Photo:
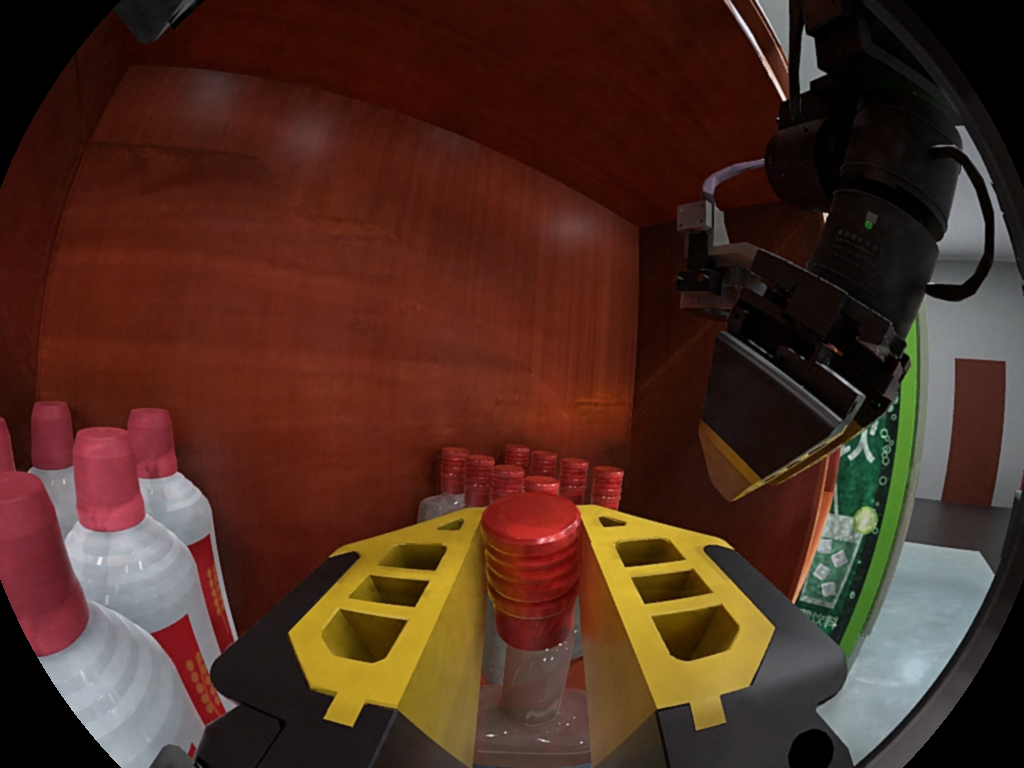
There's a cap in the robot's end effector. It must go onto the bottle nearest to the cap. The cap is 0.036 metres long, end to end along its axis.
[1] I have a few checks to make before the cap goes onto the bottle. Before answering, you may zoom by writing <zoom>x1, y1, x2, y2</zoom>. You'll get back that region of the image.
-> <zoom>460, 450, 680, 670</zoom>
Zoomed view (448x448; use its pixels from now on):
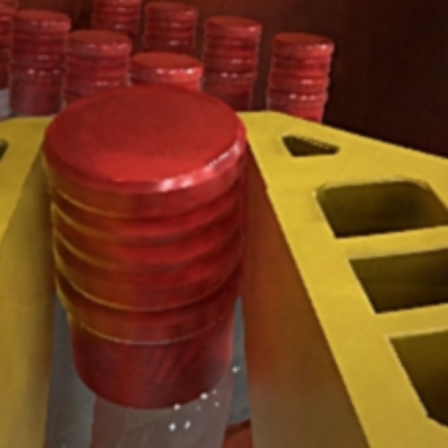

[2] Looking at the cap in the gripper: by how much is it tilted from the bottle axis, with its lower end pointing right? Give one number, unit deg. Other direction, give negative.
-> 6

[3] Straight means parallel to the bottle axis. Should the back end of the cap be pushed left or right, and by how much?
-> Right, 6°

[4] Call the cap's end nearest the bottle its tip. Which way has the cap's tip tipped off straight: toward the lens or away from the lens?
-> Away from the lens, by 12°.
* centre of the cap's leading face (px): [152, 354]
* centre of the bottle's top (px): [166, 374]
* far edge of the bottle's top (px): [171, 337]
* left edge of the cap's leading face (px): [74, 349]
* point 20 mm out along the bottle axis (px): [183, 252]
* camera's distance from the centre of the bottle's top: 11.1 cm
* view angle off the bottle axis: 52 degrees
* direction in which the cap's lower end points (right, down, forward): [0.05, 0.98, 0.19]
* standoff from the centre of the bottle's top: 4 mm
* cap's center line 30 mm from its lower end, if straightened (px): [176, 154]
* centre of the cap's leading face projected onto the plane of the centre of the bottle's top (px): [149, 374]
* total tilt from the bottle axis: 13 degrees
